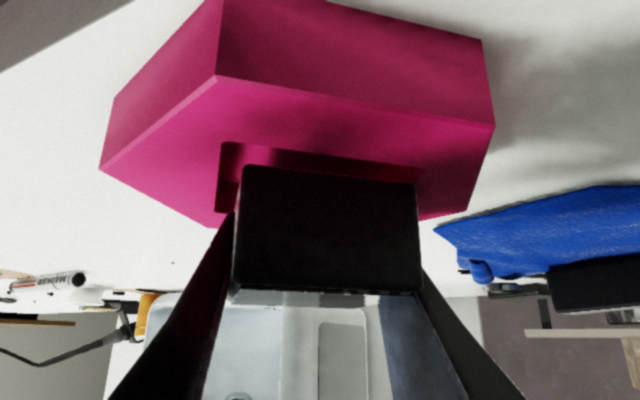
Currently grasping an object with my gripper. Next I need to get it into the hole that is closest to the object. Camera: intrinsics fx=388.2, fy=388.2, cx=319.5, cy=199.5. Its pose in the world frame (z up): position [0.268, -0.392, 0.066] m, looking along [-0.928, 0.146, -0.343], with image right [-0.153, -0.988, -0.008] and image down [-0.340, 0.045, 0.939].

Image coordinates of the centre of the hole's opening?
(305, 194)

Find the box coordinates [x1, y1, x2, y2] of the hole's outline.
[213, 140, 429, 225]

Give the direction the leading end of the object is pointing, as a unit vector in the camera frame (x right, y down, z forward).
[0.01, -0.94, 0.34]

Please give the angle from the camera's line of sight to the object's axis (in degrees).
70

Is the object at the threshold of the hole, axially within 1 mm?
Yes

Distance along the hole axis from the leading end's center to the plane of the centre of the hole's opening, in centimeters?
0.05 cm

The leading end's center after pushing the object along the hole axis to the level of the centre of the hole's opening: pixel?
(312, 200)

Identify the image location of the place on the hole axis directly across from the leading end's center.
(305, 195)

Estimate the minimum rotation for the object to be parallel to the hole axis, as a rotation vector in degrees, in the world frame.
[0, 0, 0]

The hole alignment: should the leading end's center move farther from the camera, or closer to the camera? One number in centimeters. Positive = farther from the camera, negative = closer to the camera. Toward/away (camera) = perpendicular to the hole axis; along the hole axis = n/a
-0.55

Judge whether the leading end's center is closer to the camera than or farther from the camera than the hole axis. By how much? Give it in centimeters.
0.55 cm farther

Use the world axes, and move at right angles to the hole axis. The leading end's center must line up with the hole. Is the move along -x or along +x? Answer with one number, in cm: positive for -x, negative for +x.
-0.59

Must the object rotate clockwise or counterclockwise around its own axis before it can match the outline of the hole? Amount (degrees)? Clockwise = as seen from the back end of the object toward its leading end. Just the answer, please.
1° clockwise

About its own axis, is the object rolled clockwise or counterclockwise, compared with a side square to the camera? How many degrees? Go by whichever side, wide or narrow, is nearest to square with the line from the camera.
14° clockwise

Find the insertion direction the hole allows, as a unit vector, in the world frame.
[0.00, 0.00, -1.00]
